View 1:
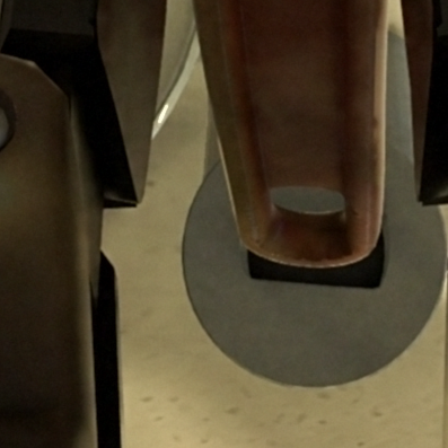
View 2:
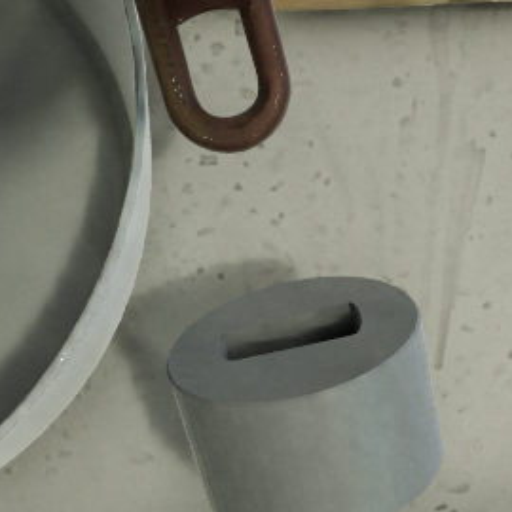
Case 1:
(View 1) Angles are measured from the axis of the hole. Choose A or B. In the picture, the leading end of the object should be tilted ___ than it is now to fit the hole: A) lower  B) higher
B
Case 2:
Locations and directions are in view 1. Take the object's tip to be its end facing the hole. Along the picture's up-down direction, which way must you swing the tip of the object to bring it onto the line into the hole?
Upward
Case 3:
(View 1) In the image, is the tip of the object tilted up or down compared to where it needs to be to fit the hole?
down
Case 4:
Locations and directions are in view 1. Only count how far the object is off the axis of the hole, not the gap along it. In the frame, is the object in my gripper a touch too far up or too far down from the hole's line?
down
